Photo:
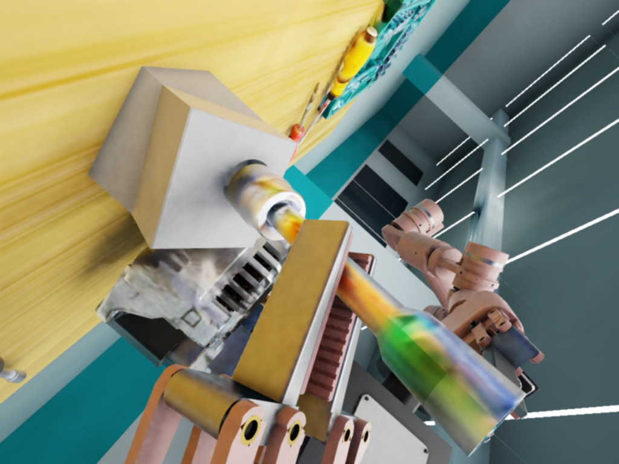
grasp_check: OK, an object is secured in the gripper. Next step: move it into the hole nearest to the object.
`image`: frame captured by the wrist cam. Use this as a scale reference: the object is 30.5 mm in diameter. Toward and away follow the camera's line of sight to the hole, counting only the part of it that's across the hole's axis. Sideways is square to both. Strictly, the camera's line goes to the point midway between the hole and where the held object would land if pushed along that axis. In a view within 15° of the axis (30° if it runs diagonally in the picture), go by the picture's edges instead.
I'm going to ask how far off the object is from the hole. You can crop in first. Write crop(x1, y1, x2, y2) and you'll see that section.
crop(180, 120, 430, 370)
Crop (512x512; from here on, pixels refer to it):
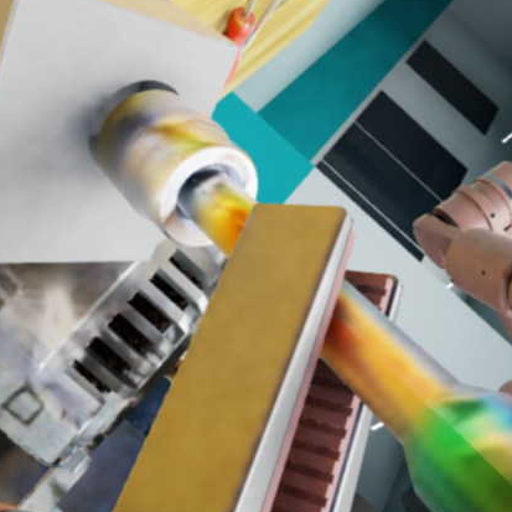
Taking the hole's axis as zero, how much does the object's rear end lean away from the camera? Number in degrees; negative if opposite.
-10
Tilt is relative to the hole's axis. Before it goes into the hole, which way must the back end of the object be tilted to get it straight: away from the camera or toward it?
The back end must be tilted 10° away from the camera.
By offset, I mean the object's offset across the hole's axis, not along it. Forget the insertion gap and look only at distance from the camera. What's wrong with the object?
Too close to the camera.
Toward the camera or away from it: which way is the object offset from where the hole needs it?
Toward
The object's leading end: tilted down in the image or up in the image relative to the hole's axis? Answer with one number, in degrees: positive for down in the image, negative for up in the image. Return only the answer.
0
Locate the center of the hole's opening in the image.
[139, 131]
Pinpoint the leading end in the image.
[149, 142]
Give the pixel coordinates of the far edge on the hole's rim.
[169, 158]
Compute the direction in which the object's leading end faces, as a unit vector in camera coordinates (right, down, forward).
[-0.53, -0.47, 0.71]
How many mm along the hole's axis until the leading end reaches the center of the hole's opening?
9 mm
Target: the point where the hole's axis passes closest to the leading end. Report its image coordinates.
[155, 146]
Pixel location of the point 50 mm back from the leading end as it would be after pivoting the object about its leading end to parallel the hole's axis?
[258, 242]
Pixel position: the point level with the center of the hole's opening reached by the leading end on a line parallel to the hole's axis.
[133, 127]
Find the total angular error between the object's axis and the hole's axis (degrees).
10°
